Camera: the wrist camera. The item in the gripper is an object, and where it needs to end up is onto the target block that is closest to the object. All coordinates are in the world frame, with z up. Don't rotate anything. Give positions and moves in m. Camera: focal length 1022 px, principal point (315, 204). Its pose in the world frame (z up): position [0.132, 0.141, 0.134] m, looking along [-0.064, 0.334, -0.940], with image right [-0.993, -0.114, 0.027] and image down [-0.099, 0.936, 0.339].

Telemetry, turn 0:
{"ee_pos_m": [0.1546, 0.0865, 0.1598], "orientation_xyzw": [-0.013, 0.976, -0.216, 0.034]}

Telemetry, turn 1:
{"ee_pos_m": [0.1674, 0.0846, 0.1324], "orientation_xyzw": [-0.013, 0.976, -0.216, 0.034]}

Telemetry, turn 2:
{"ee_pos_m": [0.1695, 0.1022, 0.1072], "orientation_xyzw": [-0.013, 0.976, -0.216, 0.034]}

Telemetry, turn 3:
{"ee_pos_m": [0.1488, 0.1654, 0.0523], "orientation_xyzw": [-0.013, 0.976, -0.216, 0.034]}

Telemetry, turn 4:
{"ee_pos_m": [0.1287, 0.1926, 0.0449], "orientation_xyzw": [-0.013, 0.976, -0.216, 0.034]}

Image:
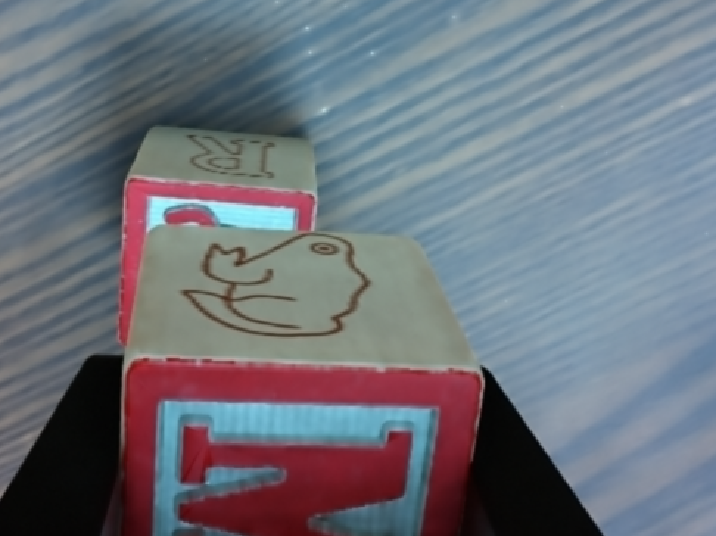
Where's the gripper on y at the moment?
0.1926 m
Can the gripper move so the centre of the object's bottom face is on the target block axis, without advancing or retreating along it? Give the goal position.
[0.1376, 0.2042, 0.0449]
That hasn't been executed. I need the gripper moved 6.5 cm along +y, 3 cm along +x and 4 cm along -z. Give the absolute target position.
[0.1587, 0.2576, 0.0049]
